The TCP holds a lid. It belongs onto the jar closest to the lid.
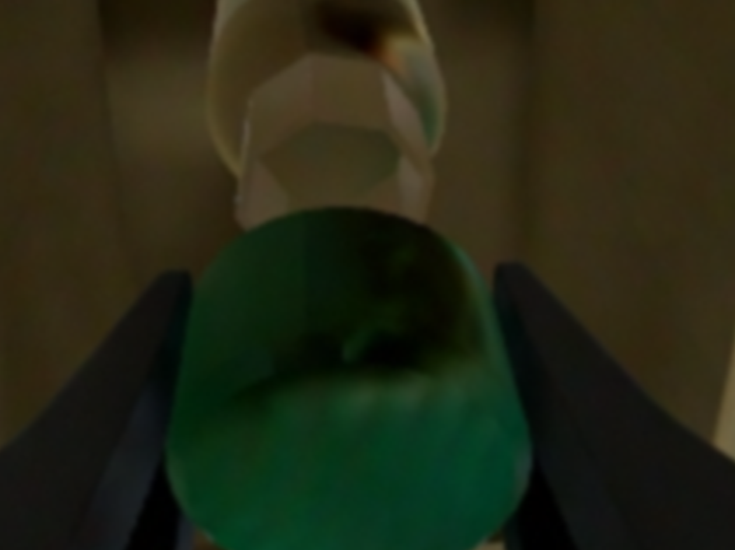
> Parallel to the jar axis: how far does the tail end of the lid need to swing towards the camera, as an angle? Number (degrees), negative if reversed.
-3.3
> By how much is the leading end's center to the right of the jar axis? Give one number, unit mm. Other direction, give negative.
-0.1
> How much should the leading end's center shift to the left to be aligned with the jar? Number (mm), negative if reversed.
-0.1
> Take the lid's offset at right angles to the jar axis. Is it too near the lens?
Yes
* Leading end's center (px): (342, 336)
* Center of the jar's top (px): (334, 200)
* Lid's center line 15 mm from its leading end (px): (344, 428)
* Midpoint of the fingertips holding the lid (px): (343, 311)
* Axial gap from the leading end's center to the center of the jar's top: 33.0 mm
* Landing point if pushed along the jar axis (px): (332, 179)
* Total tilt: 3.5°
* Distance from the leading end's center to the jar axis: 3.2 mm
